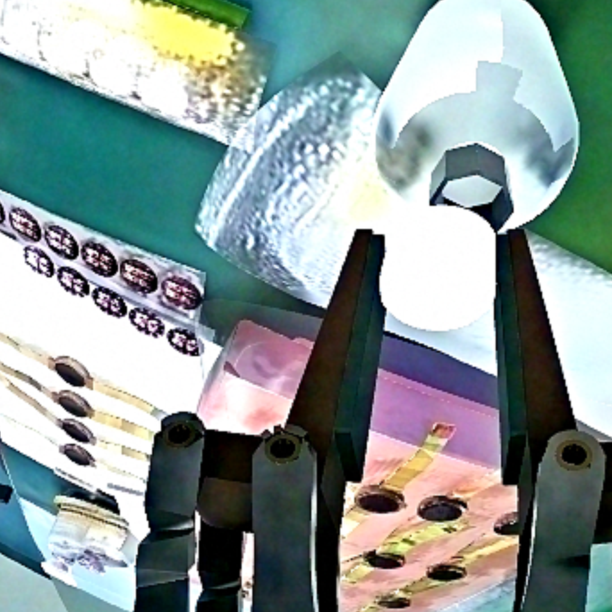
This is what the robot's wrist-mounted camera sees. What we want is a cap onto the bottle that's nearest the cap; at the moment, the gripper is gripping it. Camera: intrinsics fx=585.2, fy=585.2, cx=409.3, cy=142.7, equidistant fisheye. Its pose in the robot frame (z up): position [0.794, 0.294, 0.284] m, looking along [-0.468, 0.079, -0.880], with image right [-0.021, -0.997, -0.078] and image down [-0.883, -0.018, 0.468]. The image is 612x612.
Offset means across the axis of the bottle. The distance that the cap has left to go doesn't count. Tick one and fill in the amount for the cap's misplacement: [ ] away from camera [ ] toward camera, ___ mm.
Away from camera, 4 mm

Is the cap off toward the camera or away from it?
away

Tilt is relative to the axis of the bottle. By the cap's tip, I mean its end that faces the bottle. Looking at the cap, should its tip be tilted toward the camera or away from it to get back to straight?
away

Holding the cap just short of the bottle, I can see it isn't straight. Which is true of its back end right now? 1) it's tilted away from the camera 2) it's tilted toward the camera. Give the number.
1

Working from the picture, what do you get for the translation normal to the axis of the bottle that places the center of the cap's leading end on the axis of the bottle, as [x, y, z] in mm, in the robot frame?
[4.1, -7.6, 0.0]

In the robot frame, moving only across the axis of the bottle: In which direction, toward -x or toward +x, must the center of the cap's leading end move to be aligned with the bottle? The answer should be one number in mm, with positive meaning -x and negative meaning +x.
-4

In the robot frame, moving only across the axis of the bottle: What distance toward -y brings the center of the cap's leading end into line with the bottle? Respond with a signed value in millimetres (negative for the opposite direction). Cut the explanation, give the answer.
8

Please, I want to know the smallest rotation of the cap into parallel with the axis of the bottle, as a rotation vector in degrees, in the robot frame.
[0, 7, 0]

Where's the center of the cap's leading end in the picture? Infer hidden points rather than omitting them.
(442, 246)

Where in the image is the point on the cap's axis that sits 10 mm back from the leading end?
(441, 274)

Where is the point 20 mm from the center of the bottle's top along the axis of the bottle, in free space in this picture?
(473, 252)

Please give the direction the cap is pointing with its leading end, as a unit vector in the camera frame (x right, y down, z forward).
[0.07, -0.57, 0.82]

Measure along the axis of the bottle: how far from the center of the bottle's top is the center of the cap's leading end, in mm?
12 mm

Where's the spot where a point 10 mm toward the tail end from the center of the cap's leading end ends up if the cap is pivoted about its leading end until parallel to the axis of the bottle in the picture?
(441, 270)

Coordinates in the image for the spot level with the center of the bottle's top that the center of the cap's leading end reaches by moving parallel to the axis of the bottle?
(444, 218)
